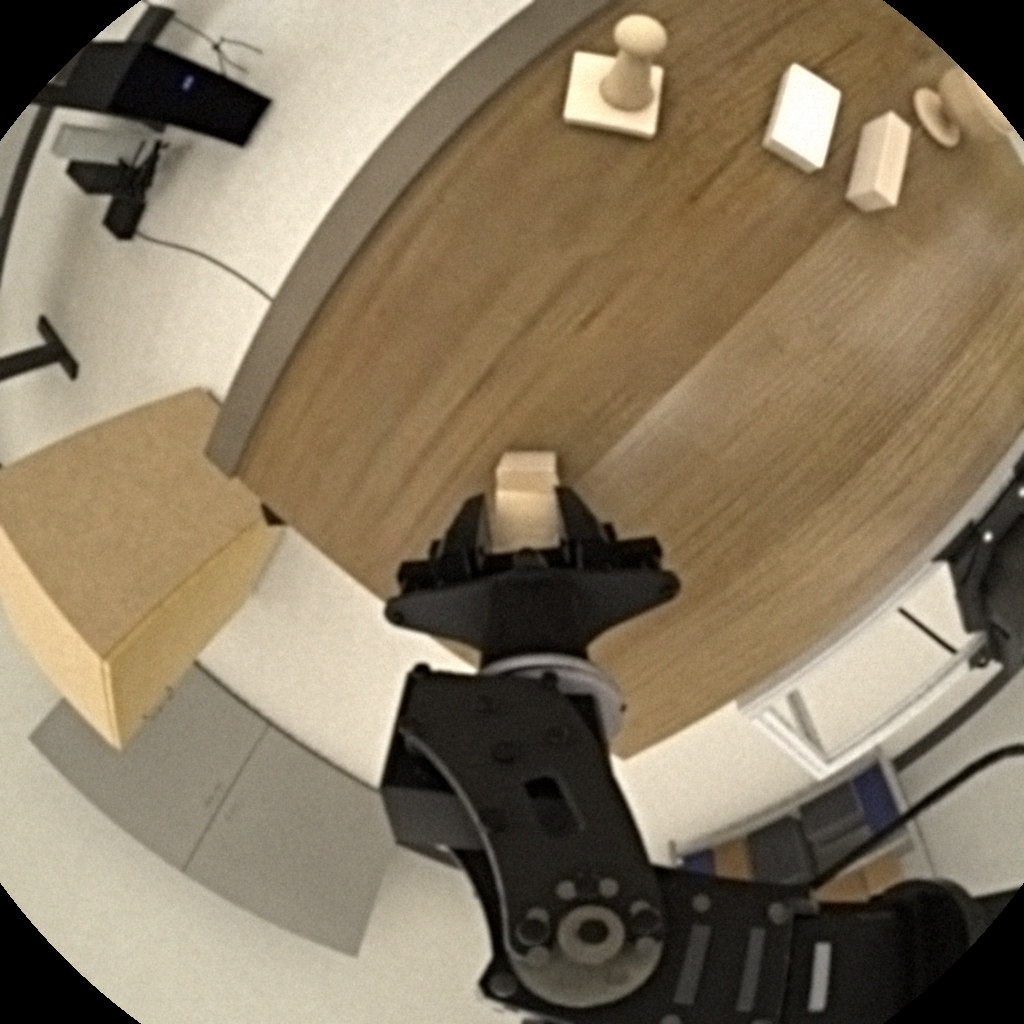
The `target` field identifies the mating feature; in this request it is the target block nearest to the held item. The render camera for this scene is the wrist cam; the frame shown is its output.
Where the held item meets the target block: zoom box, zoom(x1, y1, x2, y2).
zoom(480, 430, 580, 530)
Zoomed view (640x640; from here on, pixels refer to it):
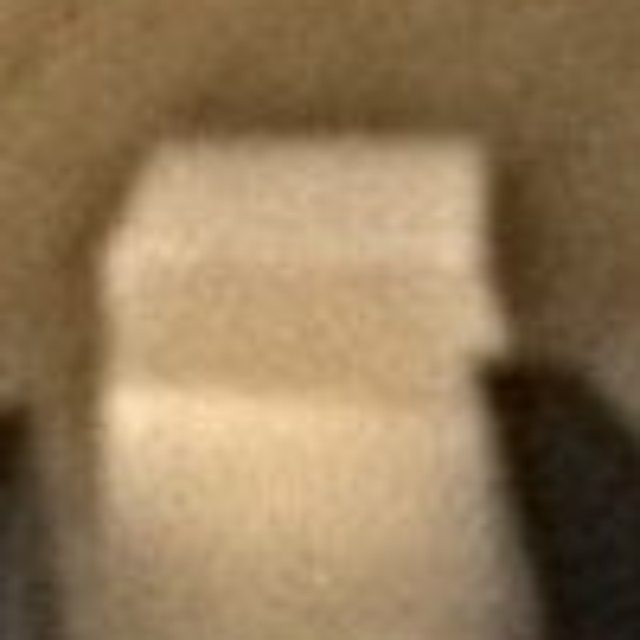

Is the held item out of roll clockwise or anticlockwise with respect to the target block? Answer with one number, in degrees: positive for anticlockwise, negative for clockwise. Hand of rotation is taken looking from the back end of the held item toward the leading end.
-8

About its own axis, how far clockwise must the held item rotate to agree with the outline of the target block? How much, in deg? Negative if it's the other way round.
-8

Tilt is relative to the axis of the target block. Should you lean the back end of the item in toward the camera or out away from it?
away

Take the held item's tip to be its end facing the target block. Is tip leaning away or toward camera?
away

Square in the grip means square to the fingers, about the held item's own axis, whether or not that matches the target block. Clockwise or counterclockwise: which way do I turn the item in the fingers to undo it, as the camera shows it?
counterclockwise

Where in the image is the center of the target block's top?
(293, 419)

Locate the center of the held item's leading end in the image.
(285, 436)

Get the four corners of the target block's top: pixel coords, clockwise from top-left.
(105, 250), (471, 251), (474, 582), (126, 577)

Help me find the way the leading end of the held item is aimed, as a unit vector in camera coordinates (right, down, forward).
[0.00, -0.42, 0.91]

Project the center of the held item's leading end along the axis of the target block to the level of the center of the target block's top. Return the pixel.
(290, 416)
